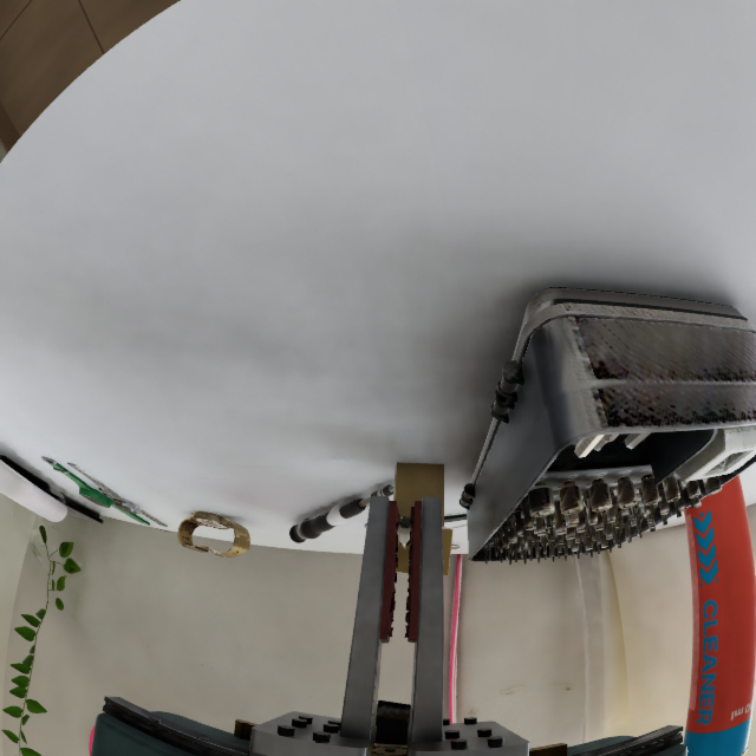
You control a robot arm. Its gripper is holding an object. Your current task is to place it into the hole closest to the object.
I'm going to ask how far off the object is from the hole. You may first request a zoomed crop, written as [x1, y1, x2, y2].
[360, 510, 480, 630]
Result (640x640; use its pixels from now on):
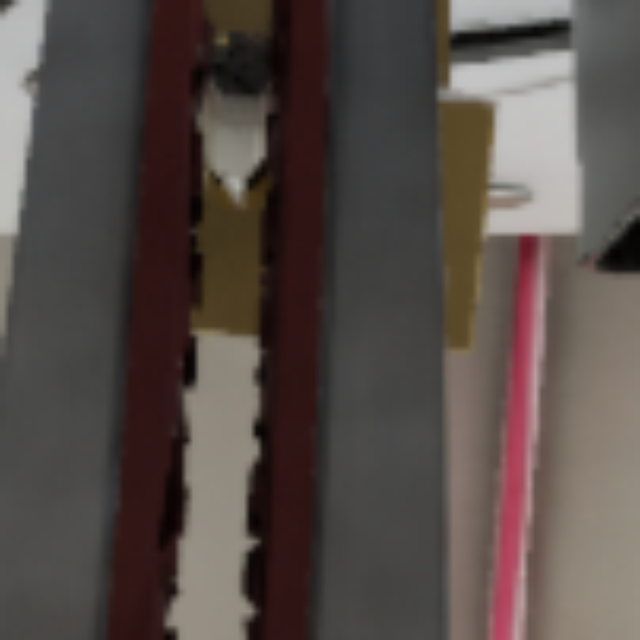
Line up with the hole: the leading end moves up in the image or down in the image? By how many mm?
down, 0.4 mm
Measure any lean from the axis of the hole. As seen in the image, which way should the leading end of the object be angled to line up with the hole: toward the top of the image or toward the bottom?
top
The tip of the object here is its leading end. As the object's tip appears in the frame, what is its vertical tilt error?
Tip tilted down
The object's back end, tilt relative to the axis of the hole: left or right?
right
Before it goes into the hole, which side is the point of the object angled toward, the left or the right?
It's angled toward the left.
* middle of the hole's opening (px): [239, 175]
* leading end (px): [229, 185]
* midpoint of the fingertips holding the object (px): [242, 2]
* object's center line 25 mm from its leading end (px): [241, 67]
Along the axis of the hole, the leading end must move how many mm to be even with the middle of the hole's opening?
Can't tell exactly when looking along the axis: about 3 to 20 mm. A look from the side would settle it.
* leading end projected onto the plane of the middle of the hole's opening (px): [230, 169]
